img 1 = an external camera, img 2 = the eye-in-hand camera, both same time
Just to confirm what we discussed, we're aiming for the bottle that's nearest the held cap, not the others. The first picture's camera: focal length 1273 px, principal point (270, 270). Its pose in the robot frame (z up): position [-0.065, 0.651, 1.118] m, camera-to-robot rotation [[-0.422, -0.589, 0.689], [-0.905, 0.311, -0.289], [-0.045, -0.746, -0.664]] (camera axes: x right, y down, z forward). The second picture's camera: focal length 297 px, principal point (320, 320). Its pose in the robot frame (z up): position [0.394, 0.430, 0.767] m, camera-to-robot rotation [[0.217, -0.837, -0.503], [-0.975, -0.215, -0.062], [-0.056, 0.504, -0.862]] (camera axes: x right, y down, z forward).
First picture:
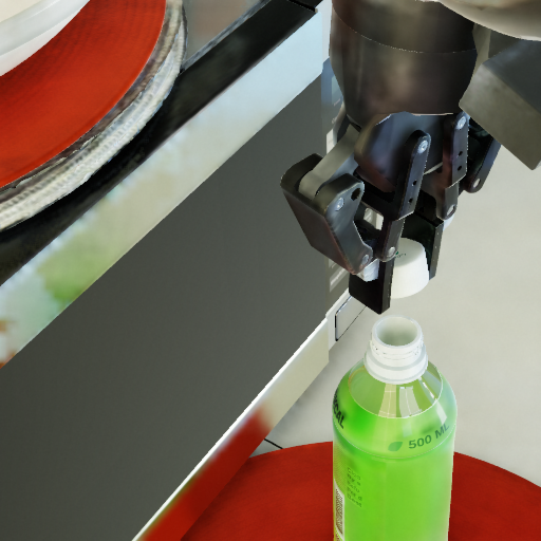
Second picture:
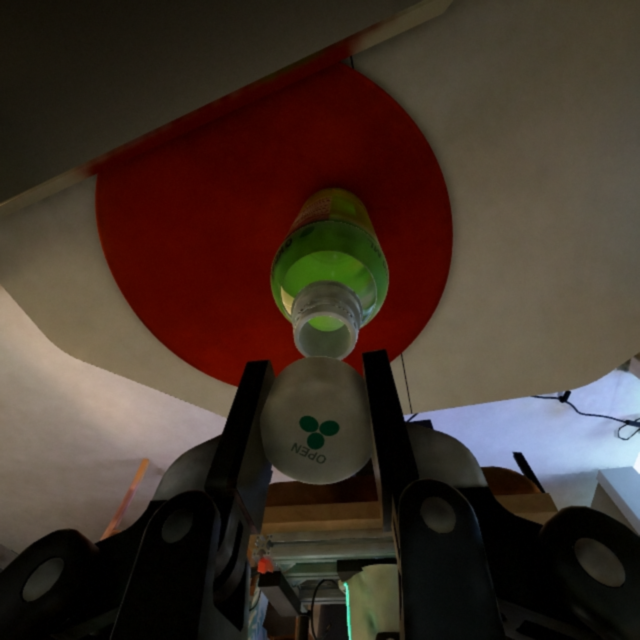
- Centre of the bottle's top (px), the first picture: (396, 331)
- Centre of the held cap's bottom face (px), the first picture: (398, 283)
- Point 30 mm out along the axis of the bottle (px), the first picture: (397, 287)
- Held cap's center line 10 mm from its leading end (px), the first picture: (395, 265)
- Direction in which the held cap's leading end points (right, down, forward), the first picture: [0.19, 0.85, 0.49]
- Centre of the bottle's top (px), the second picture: (324, 338)
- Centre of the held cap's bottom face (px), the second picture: (320, 400)
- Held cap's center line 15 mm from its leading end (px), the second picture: (317, 432)
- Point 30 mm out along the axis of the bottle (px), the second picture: (320, 393)
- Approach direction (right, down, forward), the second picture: [0.06, -0.50, 0.86]
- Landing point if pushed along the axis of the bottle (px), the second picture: (324, 339)
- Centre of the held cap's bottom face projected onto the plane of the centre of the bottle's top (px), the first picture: (396, 331)
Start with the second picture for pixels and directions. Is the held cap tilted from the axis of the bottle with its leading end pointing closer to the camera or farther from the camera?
Farther
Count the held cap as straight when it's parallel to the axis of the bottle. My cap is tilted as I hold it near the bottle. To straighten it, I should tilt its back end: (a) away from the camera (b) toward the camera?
a
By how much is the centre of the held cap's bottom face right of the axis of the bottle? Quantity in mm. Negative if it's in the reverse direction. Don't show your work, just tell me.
-0.1
